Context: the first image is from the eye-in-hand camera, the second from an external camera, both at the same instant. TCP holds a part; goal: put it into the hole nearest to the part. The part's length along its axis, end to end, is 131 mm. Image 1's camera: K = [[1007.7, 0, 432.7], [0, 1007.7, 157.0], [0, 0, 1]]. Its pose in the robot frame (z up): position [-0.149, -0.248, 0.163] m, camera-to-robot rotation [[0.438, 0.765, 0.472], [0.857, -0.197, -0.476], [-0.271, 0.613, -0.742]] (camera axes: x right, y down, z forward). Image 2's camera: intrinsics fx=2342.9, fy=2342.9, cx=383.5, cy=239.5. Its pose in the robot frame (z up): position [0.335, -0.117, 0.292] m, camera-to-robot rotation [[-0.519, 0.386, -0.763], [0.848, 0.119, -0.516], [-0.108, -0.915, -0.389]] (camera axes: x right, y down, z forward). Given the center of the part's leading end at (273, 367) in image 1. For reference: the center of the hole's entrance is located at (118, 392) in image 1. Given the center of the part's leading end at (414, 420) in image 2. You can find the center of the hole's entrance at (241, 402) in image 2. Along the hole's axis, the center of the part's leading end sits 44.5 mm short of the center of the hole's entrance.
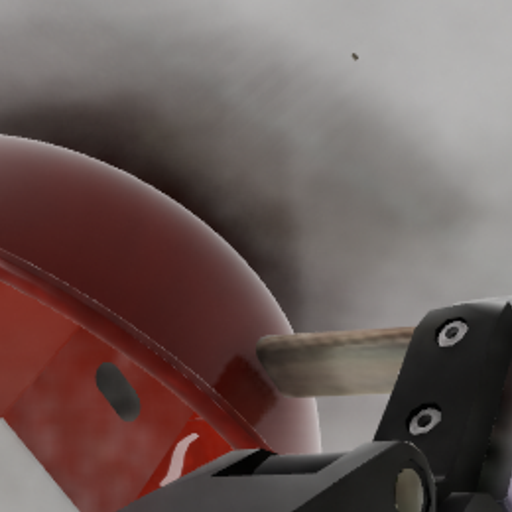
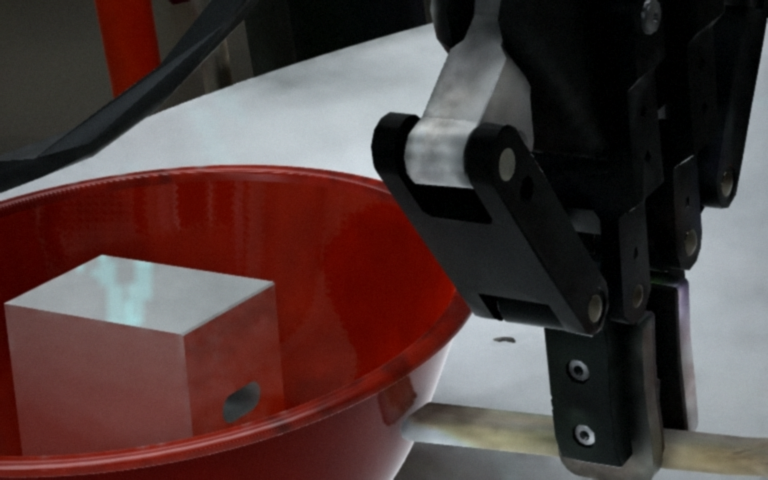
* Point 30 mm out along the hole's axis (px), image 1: (227, 378)
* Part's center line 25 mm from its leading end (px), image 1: (380, 362)
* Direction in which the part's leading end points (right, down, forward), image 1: [-0.83, 0.15, 0.54]
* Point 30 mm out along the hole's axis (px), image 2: (352, 423)
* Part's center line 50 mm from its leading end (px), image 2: (618, 441)
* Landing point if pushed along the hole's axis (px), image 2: (248, 389)
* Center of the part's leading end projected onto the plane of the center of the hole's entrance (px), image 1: (105, 388)
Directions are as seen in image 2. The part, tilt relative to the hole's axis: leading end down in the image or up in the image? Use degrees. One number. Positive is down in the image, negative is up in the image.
+4.0
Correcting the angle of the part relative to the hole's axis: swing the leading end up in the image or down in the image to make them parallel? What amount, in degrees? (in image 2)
Up, 4.0 deg
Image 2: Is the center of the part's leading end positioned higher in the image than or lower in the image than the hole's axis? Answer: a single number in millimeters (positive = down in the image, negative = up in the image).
-3
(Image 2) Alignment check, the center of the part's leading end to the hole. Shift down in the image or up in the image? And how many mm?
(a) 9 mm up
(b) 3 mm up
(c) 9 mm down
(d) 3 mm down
d
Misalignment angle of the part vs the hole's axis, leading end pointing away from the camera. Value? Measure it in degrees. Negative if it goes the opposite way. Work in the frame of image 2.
+2.4
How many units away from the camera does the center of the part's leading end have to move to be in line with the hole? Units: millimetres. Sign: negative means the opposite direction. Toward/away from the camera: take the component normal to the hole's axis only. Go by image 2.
-2
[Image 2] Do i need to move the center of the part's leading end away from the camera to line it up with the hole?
No
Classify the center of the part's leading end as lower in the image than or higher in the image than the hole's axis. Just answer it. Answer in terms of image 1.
Higher
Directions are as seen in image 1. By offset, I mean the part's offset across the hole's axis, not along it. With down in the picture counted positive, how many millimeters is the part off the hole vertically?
-1 mm
